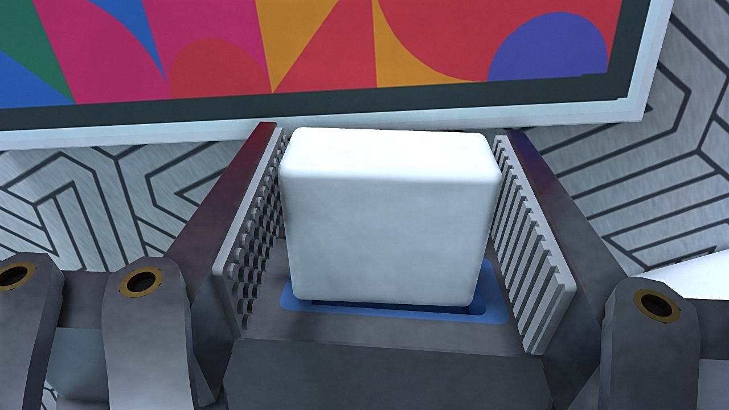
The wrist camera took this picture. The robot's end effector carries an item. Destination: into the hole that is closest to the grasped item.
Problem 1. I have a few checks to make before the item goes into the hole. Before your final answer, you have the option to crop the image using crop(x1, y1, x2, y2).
crop(230, 10, 590, 370)
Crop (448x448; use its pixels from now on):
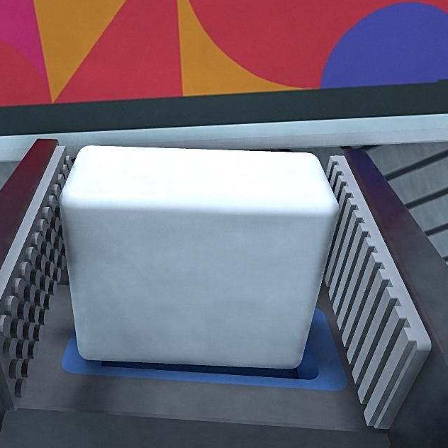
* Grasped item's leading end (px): (189, 332)
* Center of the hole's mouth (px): (202, 336)
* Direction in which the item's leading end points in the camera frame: [-0.02, 0.81, 0.58]
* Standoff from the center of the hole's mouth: 2.8 mm
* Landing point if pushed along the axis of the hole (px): (188, 340)
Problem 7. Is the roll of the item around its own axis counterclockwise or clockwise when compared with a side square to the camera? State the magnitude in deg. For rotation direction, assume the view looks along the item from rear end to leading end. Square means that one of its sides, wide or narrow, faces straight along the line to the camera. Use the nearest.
Counterclockwise, 2 degrees
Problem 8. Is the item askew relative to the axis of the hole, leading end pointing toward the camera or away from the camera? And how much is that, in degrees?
Away, 6 degrees
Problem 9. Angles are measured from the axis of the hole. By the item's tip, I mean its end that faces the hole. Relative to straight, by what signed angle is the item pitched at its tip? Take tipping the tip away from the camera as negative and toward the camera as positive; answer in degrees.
-6°
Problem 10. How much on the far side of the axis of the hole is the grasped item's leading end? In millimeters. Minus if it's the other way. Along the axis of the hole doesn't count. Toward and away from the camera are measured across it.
-2.4
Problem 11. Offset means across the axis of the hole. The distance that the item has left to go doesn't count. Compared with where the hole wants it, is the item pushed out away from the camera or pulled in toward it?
Pulled in
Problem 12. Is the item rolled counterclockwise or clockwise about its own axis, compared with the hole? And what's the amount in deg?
Counterclockwise, 1 degree
